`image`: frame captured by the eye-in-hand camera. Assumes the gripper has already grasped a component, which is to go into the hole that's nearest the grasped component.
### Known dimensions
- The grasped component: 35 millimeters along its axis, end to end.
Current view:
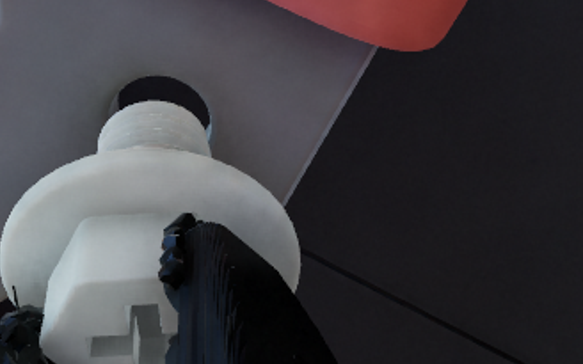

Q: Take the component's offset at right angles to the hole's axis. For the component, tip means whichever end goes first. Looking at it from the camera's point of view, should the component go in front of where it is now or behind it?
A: behind
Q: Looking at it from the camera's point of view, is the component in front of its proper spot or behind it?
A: front
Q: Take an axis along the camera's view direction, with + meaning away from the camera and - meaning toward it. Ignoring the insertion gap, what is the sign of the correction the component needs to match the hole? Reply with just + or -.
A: +
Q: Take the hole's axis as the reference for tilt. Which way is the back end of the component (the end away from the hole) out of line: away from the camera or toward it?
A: Away from the camera
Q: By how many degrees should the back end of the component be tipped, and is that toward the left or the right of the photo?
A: 10°, toward the left.
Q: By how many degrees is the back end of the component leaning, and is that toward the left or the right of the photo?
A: 10°, toward the right.
